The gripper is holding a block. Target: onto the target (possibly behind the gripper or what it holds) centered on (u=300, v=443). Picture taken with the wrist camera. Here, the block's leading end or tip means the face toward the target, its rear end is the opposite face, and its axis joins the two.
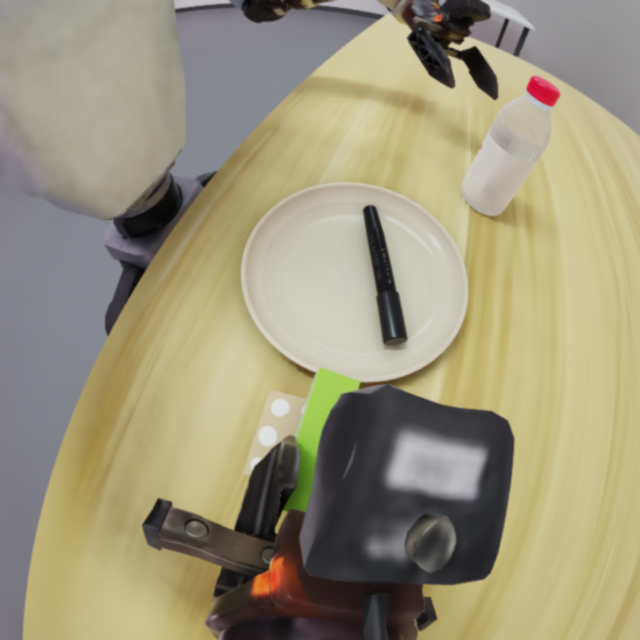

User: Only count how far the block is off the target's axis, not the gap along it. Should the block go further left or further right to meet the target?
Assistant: left
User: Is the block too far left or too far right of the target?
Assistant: right
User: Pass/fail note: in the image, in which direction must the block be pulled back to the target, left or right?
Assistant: Left
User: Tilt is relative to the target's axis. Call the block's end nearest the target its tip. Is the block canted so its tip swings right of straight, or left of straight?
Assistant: Left
